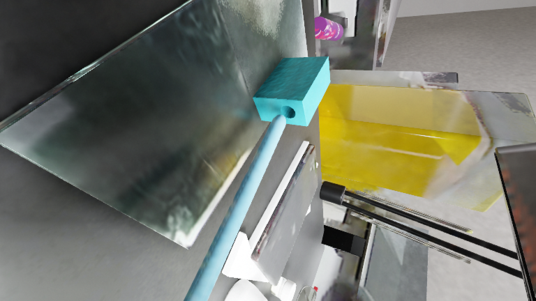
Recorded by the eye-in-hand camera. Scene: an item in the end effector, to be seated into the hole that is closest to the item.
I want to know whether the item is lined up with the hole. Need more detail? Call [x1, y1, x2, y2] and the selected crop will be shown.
[230, 90, 330, 190]
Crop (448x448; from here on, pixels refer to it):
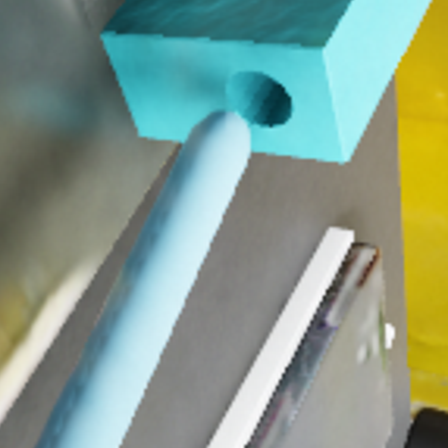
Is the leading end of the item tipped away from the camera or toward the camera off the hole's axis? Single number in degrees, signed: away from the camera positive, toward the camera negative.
+6
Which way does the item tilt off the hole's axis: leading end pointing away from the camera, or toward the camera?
Away
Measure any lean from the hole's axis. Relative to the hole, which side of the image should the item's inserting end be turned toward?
Right
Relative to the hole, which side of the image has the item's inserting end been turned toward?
Left
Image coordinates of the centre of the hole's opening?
[259, 99]
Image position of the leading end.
[226, 128]
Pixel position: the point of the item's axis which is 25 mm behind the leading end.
[167, 254]
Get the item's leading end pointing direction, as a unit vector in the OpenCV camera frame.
[0.34, -0.74, 0.58]
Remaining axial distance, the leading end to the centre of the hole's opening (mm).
7 mm
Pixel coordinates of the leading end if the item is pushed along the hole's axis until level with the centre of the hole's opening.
[245, 98]
